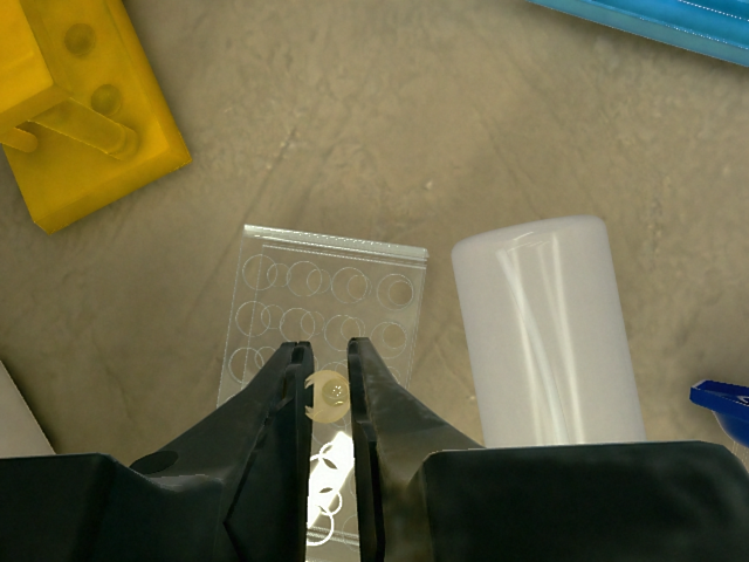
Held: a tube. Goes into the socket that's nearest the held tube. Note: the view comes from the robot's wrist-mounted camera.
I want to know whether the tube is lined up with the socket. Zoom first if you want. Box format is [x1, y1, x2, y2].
[290, 340, 410, 460]
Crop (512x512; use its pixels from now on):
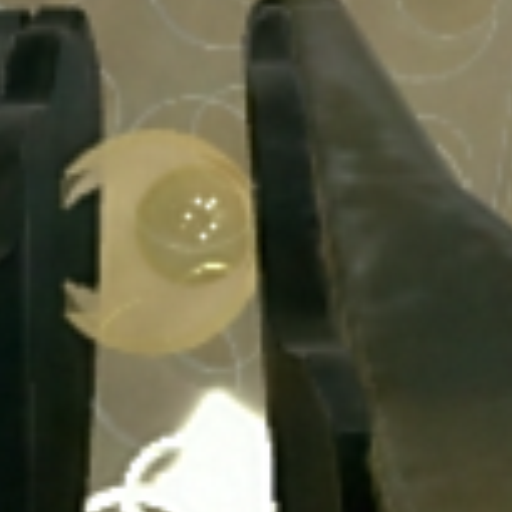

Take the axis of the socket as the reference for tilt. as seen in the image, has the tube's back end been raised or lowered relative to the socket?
it's been raised.

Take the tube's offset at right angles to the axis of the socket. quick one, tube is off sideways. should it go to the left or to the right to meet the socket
to the left

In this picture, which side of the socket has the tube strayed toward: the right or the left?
It has strayed toward the right.

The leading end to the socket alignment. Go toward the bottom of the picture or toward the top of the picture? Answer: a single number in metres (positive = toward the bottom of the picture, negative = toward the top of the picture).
-0.002

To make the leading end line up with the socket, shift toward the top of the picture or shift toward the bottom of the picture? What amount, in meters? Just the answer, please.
up, 0.002 m

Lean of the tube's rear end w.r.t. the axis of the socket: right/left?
right

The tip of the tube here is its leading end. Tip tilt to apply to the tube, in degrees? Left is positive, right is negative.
-9°

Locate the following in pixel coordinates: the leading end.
[196, 224]

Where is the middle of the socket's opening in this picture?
[192, 173]

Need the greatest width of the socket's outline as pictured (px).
150 px

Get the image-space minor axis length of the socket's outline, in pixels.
146 px

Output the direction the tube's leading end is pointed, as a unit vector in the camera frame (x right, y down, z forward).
[-0.03, 0.18, 0.98]

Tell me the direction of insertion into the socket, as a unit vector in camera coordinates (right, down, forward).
[0.12, 0.03, 0.99]

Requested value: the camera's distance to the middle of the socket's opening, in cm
22.8 cm

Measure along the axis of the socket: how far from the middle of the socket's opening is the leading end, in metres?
Hard to tell when looking along the axis: about 0.000 to 0.024 m. A look from the side would help.

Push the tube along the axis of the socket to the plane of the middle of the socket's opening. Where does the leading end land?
[232, 194]
